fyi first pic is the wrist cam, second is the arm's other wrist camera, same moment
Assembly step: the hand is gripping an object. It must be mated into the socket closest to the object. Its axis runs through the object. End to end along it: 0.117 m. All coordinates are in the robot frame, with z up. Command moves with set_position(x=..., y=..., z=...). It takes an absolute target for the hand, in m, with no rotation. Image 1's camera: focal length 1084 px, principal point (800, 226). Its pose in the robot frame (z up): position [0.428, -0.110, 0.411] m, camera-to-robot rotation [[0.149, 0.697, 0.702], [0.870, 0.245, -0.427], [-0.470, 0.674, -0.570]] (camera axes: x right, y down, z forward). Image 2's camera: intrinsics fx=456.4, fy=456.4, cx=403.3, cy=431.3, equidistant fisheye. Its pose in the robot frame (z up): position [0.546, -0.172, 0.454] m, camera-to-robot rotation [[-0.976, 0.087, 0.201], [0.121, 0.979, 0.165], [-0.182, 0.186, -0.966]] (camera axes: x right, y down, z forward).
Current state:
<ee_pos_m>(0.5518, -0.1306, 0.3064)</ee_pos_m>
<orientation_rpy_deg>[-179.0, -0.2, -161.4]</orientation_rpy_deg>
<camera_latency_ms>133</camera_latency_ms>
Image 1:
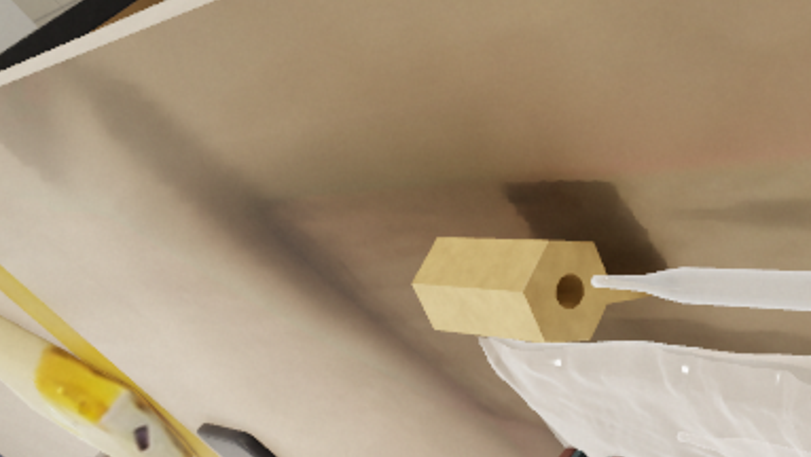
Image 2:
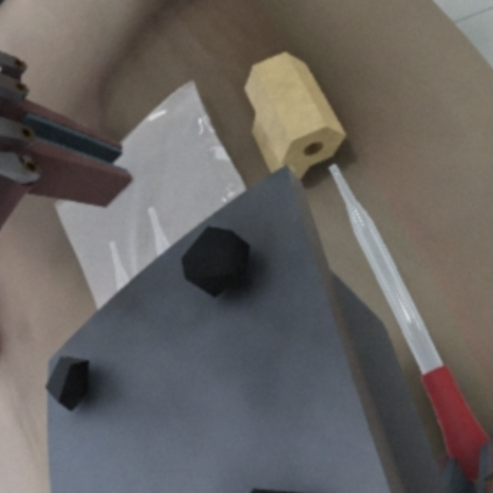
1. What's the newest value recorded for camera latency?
133 ms

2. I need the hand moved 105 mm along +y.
set_position(x=0.5518, y=-0.0256, z=0.3064)
